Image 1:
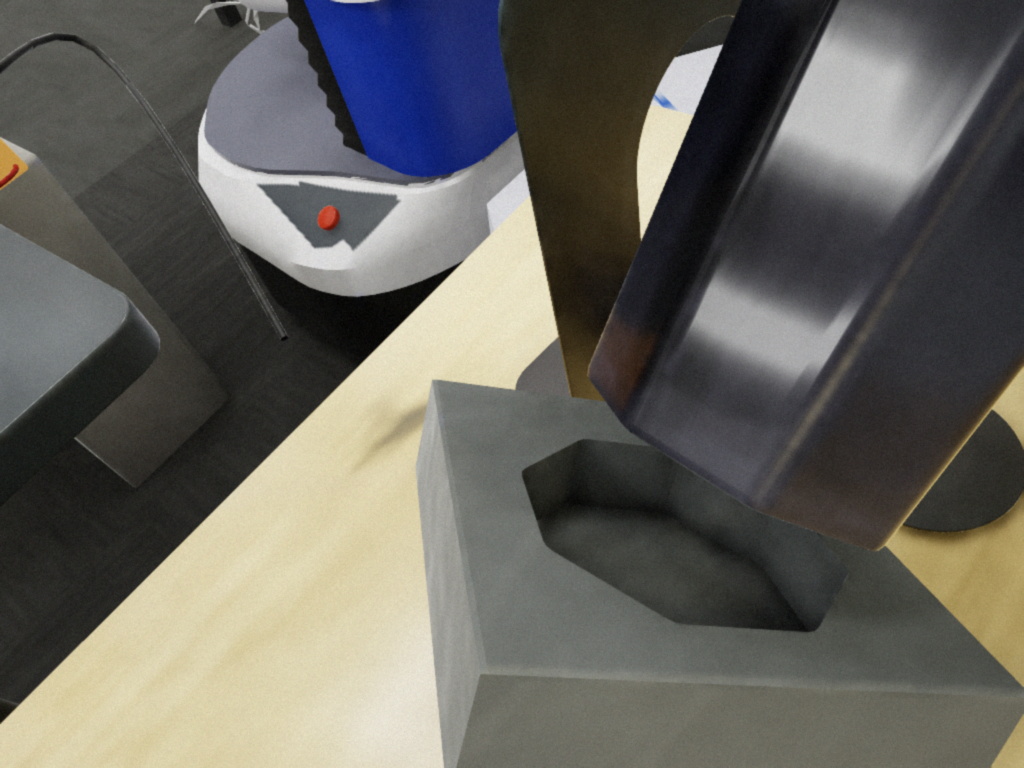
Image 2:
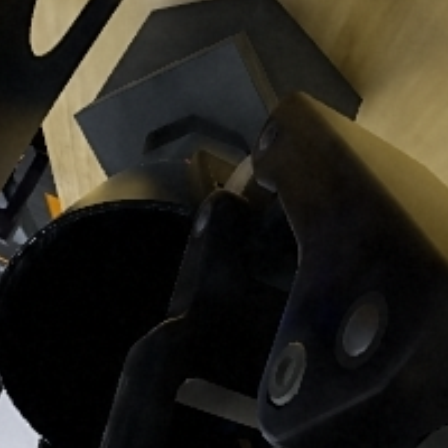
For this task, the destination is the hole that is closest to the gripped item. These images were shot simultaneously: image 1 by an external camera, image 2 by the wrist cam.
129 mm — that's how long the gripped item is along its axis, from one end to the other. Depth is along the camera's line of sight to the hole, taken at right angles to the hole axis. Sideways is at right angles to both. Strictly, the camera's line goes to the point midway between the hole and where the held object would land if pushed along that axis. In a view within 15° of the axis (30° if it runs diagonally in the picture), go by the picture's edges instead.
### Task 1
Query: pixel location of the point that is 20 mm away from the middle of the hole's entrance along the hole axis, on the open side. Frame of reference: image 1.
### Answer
x=715, y=420
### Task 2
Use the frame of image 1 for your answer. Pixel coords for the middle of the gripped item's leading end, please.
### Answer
x=734, y=451
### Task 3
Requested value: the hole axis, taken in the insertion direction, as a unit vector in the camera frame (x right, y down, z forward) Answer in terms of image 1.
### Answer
[-0.21, 0.90, 0.38]
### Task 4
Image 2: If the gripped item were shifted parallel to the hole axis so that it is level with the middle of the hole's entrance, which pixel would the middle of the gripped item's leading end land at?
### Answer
x=207, y=182
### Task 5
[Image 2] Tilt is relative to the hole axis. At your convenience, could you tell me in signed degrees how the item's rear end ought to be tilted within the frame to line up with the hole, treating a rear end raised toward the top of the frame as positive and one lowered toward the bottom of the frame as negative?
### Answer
-8.8°
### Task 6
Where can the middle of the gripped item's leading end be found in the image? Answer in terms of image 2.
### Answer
x=197, y=197
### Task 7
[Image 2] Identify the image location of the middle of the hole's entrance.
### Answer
x=197, y=178
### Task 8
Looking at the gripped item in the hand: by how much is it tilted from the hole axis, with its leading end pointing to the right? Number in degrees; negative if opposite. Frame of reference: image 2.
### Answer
-9.8
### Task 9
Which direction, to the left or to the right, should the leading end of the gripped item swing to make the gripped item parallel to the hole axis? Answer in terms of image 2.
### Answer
Right
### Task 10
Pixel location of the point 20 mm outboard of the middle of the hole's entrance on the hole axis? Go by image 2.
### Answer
x=185, y=197
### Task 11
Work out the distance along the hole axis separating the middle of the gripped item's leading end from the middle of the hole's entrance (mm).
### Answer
16
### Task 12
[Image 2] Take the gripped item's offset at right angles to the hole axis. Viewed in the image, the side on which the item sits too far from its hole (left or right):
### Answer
Right
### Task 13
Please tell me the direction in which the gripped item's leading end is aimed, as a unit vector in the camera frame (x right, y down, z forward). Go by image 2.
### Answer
[0.15, -0.33, 0.93]
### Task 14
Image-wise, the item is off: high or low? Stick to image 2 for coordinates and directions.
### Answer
Low
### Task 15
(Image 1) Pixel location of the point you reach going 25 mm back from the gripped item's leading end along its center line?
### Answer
x=811, y=318
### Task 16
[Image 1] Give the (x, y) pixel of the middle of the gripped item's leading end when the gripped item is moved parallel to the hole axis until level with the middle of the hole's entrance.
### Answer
x=704, y=531
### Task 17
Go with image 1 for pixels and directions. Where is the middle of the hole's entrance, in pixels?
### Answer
x=680, y=520
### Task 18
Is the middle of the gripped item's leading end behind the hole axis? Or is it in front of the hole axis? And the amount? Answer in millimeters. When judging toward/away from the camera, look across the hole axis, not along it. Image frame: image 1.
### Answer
1 mm in front
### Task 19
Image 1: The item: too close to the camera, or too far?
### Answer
Too close
